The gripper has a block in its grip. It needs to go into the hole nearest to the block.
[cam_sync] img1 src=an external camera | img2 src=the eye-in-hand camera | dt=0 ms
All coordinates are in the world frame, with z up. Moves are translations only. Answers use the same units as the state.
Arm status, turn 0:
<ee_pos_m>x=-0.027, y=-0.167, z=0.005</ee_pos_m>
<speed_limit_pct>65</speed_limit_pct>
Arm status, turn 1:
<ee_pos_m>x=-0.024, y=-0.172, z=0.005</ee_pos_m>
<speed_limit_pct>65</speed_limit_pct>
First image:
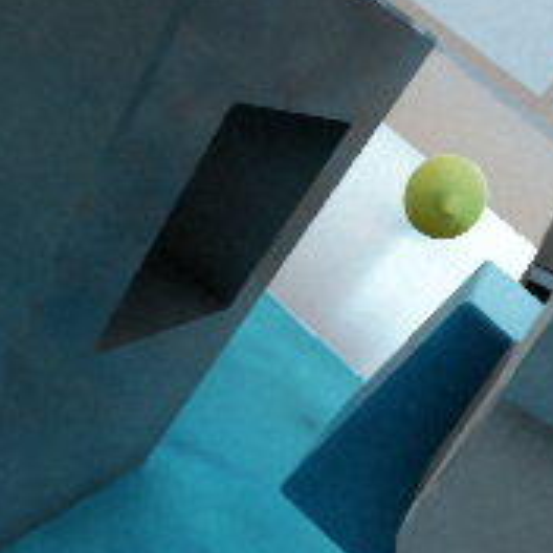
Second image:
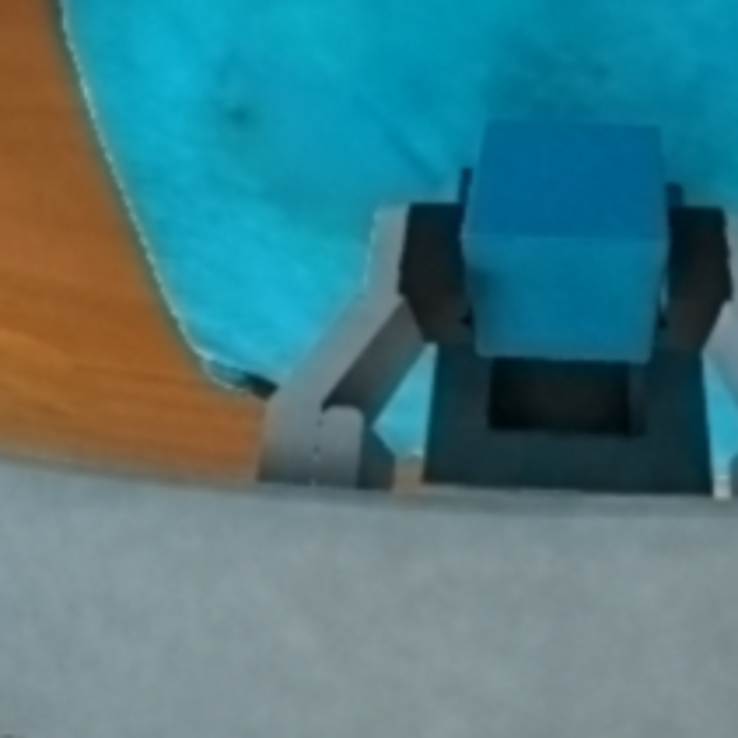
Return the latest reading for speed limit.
65%
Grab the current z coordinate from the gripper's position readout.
0.005
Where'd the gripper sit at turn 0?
x=-0.027, y=-0.167, z=0.005
